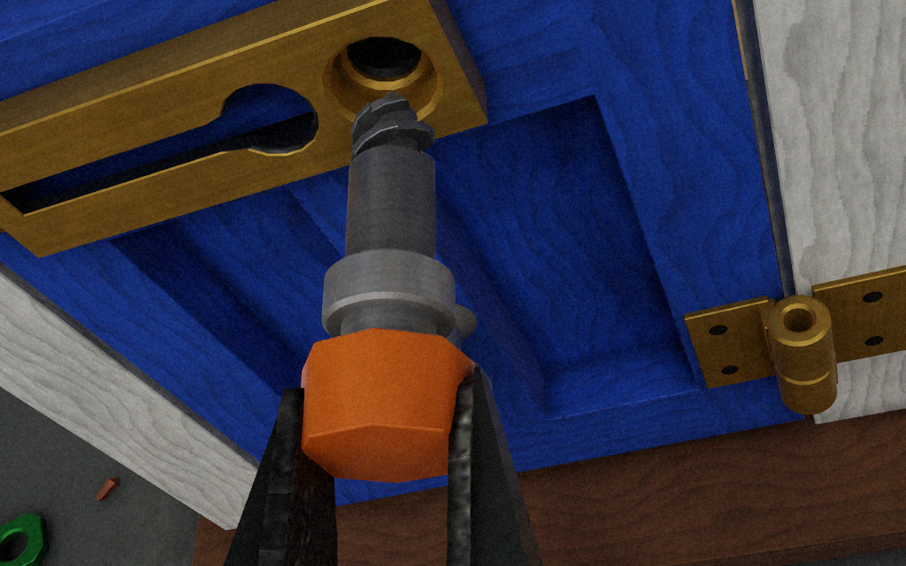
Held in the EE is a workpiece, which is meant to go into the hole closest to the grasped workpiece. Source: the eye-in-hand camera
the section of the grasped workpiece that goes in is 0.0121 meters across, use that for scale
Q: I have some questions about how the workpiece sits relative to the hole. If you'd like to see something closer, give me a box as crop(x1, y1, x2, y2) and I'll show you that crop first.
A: crop(200, 0, 670, 470)
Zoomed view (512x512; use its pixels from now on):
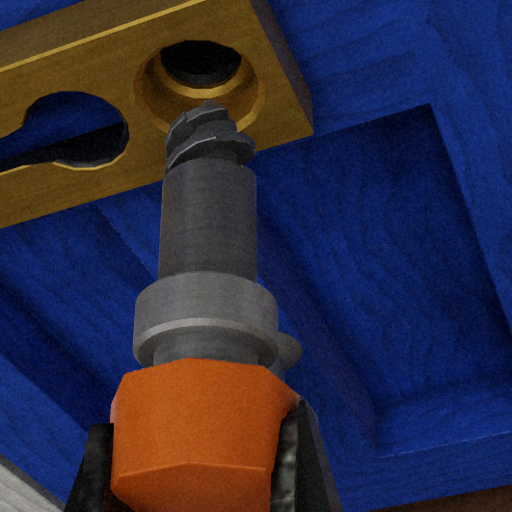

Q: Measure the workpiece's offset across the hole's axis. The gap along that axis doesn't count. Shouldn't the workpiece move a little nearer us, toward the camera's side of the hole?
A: No

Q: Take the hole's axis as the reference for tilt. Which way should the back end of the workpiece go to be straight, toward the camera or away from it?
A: Toward the camera, by 8°.

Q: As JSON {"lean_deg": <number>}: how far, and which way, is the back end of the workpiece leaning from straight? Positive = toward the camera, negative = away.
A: {"lean_deg": -8}

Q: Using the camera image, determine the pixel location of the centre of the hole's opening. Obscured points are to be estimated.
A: (199,90)

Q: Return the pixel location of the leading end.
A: (211,102)

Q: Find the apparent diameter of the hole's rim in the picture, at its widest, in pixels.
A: 120 px

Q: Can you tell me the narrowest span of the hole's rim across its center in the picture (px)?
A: 91 px

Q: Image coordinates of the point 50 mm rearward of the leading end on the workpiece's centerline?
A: (203,453)

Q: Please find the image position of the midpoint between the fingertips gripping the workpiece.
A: (207,408)

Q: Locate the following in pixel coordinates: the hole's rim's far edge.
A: (198,135)

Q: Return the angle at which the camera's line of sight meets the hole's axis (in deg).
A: 41 degrees

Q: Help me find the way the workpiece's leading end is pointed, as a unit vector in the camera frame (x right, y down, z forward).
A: [-0.01, -0.87, 0.48]

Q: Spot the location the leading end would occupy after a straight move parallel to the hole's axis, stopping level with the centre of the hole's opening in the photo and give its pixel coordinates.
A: (212,40)

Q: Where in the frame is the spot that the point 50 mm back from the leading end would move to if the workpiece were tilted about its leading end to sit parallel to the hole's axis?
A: (204,425)

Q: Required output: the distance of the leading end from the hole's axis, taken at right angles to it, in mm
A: 9.6 mm
